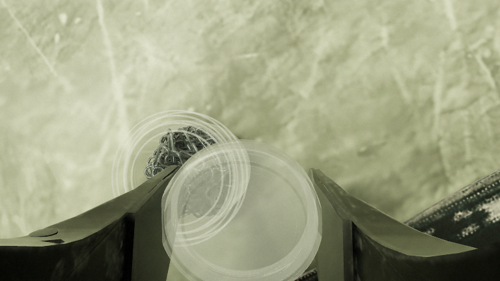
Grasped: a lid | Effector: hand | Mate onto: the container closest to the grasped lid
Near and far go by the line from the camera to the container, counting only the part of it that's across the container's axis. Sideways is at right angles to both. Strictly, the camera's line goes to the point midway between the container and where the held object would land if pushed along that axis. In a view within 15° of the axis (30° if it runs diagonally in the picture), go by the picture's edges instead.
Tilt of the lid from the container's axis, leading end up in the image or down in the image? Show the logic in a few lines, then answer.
Leading end at [241, 212]
10 mm back along its center line: [240, 224]
If it were straight, that would be at [238, 217]
The difference has a component of 6.8 px down in the image
At about 2.81 px/mm, that's 6.8 / 2.81 = 2.4 mm
Its back end leans asin(2.4 / 10) = 14° that way, so its leading end points up in the image
Final answer: up
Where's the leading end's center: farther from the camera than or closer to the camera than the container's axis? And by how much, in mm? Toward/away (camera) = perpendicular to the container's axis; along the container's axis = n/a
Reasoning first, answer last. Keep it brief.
Leading end at [241, 212], container at [175, 178]
Gap along the axis ≈ 9.8 mm
Pushed straight on, it lands at [245, 207]
Its miss has a component of 45.4 px closer to the camera
Scale that way ≈ 2.3 px/mm
Offset = 45.4 / 2.3 = 19.7 mm
Final answer: closer, 19.7 mm
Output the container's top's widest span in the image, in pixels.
113 px
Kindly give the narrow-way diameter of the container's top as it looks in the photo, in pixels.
108 px
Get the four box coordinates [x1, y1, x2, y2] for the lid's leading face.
[167, 138, 317, 278]
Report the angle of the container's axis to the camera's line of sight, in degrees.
20 deg
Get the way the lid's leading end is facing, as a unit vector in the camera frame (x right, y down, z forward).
[0.04, -0.22, 0.97]
